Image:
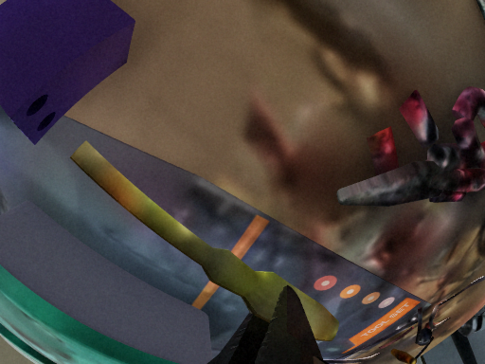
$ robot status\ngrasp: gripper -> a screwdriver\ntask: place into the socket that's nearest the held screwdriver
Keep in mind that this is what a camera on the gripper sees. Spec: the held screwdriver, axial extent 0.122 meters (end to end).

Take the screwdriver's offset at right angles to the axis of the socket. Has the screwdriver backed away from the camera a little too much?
No
